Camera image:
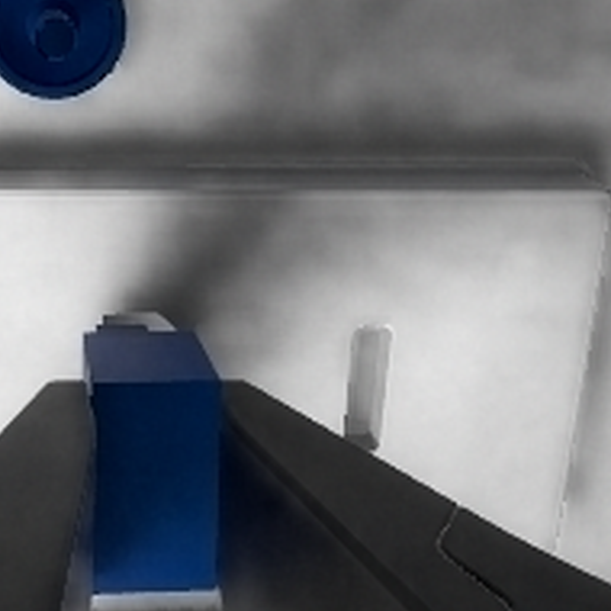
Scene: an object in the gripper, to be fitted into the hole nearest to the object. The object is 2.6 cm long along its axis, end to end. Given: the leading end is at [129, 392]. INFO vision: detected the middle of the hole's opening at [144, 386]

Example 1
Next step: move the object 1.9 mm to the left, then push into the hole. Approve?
No. That move goes the wrong way. Swing the object's tail end 7.5° away from the viewer, pivoting on its leading end. Move the object 1.9 mm to the right. Then push it straight in.
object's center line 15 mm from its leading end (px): [142, 442]
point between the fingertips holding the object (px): [131, 430]
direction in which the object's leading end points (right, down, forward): [-0.07, -0.17, 0.98]
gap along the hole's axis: 1.3 mm
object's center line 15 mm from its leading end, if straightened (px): [143, 459]
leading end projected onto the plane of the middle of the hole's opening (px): [128, 387]
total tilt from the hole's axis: 7.6°
